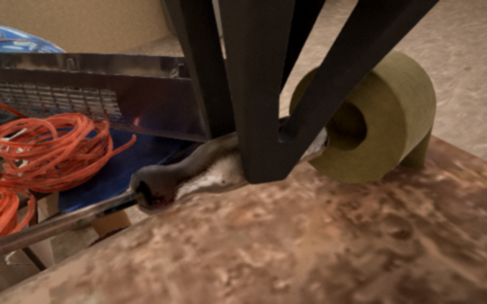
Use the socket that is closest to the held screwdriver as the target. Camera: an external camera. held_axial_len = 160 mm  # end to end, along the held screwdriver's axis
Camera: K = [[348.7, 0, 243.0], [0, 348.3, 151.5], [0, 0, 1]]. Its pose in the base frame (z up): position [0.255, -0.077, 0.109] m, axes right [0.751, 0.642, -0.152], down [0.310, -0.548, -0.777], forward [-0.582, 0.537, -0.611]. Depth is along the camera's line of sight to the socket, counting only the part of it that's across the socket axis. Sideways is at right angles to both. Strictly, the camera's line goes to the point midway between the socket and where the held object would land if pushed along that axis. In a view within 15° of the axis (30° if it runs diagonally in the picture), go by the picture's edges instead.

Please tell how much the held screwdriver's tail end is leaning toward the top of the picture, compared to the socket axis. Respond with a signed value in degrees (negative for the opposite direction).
8

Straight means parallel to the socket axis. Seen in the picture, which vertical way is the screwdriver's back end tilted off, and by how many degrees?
Up, 8°

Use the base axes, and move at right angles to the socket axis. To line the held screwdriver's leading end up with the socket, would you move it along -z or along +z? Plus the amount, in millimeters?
3 mm +z

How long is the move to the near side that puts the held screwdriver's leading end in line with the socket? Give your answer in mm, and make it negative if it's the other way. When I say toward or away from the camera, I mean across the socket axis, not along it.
7

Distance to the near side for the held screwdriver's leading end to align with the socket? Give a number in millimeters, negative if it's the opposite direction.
7

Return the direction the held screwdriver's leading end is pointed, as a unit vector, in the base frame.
[0.24, 0.95, -0.20]

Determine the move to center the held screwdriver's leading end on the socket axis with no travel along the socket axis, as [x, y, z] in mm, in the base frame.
[7.0, 0.7, 2.7]

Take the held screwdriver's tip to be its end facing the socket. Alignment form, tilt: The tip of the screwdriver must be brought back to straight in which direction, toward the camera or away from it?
The tip must be brought back 12° away from the camera.

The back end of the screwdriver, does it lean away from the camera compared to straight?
Yes

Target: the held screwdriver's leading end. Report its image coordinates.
(316, 131)

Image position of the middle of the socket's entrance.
(340, 126)

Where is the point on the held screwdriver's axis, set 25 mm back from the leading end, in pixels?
(263, 151)

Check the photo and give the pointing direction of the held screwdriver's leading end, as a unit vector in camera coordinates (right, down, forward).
[0.82, -0.29, 0.49]

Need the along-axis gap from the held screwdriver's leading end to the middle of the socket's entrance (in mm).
5

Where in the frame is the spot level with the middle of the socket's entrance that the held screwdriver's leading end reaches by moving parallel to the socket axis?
(322, 127)

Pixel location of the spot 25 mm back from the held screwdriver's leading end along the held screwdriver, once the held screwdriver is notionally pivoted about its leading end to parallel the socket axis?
(276, 155)
